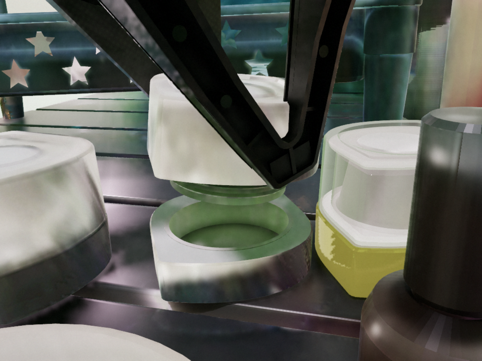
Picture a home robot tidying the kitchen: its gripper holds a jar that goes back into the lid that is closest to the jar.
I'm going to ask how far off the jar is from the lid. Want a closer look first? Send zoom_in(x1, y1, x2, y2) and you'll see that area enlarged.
zoom_in(130, 90, 330, 290)
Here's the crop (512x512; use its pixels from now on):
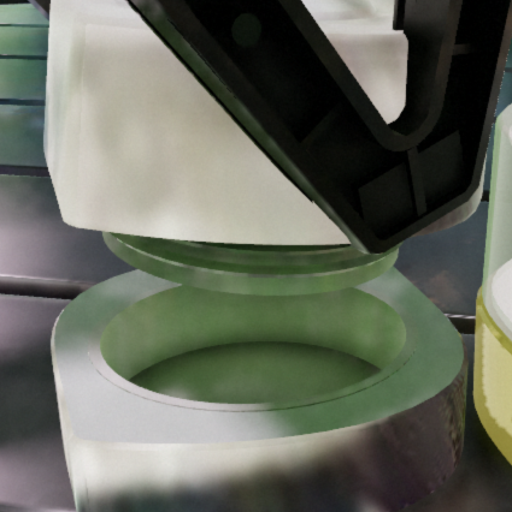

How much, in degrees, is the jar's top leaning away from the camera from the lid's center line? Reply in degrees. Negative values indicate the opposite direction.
-1.3

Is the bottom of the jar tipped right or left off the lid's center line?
Left

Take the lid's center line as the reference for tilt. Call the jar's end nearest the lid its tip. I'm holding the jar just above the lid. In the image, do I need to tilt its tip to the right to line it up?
Yes
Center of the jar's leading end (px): (251, 235)
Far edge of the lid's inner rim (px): (251, 273)
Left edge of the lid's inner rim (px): (99, 336)
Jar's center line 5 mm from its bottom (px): (254, 196)
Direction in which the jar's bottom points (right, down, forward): [-0.08, 0.93, 0.35]
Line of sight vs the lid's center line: 65.6°
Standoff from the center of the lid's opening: 12.6 mm
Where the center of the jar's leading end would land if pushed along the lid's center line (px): (255, 330)
